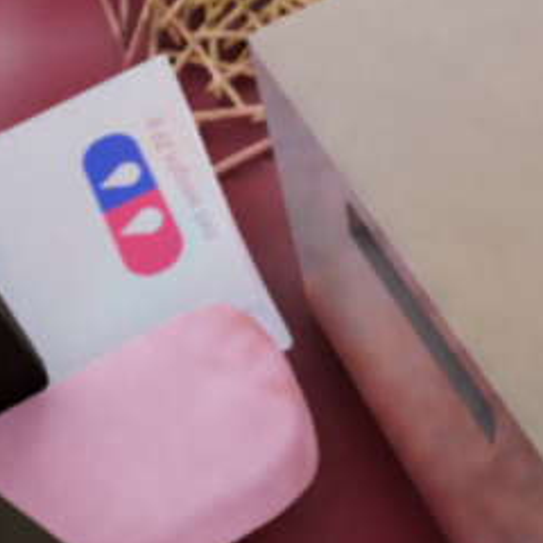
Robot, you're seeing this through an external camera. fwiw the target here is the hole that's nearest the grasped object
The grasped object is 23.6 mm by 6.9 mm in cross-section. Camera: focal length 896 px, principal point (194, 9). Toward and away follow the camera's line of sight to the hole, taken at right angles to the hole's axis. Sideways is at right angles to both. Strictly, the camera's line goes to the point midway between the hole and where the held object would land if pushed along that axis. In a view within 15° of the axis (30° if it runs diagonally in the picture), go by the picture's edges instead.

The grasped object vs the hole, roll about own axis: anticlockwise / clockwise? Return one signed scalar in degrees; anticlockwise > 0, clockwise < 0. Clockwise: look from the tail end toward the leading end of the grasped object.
13.6

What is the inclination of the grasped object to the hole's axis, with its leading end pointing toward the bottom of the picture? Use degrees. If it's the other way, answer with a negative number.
-1.2

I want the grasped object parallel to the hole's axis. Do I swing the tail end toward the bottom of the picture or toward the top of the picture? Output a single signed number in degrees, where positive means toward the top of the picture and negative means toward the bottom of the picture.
1.2

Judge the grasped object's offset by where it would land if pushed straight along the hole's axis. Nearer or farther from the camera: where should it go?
nearer

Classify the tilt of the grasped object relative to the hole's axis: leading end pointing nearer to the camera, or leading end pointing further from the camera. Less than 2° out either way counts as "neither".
neither
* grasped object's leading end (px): (289, 367)
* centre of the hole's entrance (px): (413, 312)
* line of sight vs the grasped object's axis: 86.8°
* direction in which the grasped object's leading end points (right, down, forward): [0.89, -0.44, 0.14]
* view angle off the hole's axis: 77.5°
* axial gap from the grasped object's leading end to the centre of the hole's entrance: 12 mm
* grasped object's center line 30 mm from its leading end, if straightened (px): (37, 505)
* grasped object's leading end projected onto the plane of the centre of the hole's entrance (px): (383, 316)
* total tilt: 1.8°
